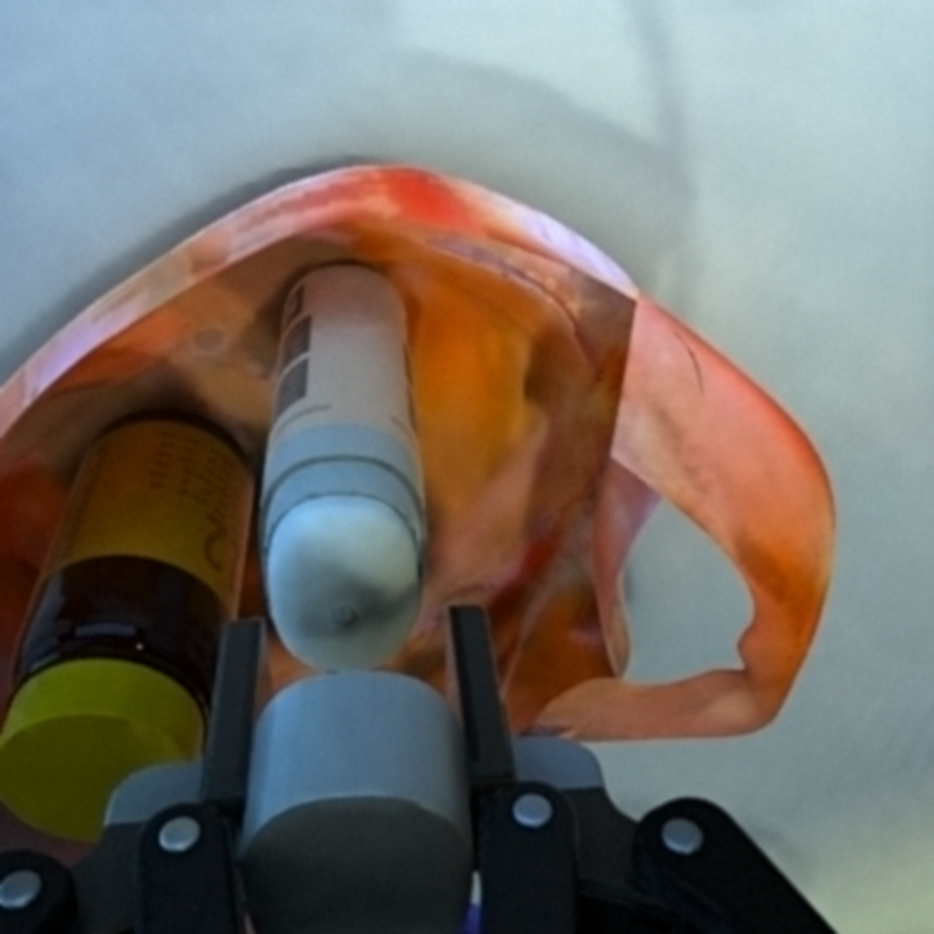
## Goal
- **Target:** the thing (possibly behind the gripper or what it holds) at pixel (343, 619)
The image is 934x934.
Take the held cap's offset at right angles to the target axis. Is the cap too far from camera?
Yes

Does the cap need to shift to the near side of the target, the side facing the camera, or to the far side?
near

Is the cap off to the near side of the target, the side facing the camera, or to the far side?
far

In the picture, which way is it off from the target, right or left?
right

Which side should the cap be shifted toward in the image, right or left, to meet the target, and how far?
Left, 2.9 mm

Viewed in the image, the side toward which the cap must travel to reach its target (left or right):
Left
